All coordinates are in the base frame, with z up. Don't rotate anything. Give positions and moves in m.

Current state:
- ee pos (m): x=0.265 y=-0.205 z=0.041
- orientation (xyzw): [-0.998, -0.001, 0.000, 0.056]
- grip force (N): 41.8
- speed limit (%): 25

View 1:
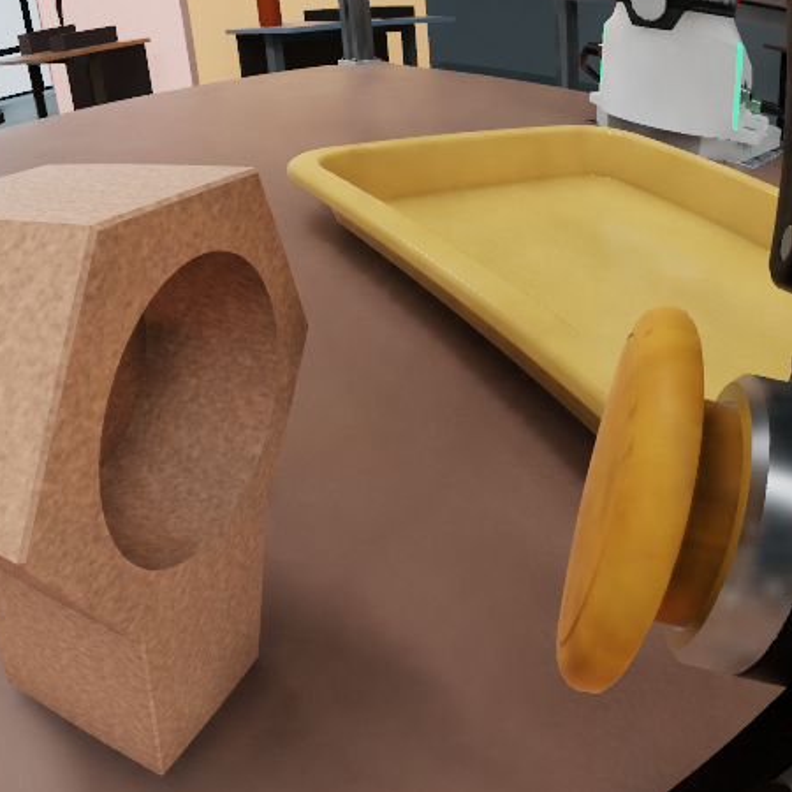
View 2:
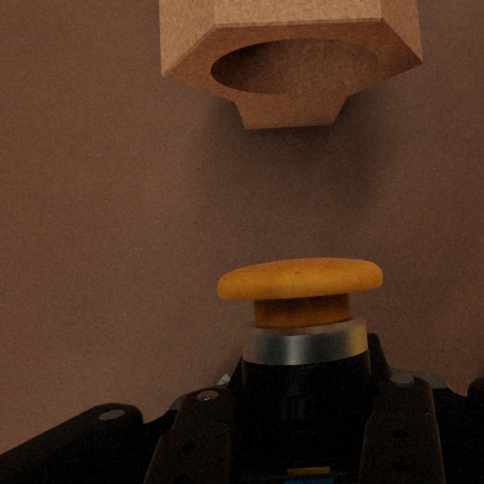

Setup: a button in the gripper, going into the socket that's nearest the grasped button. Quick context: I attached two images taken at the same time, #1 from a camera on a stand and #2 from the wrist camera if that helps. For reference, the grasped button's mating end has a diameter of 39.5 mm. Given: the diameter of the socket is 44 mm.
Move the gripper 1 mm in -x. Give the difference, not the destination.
x=-0.001 y=0.000 z=0.000
